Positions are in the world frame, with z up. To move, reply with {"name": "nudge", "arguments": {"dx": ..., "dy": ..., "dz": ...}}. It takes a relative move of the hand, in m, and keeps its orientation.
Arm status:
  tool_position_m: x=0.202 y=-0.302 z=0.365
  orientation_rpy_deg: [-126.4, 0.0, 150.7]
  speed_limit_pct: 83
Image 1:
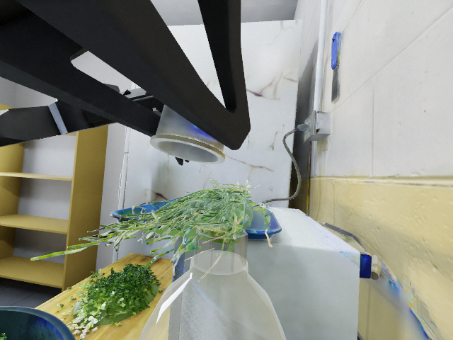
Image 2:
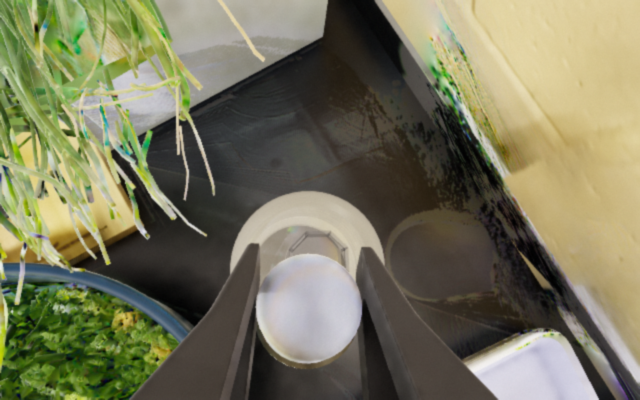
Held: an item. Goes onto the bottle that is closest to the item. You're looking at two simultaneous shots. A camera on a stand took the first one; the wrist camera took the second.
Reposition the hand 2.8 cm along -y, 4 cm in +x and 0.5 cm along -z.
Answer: {"name": "nudge", "arguments": {"dx": 0.040, "dy": -0.028, "dz": -0.005}}
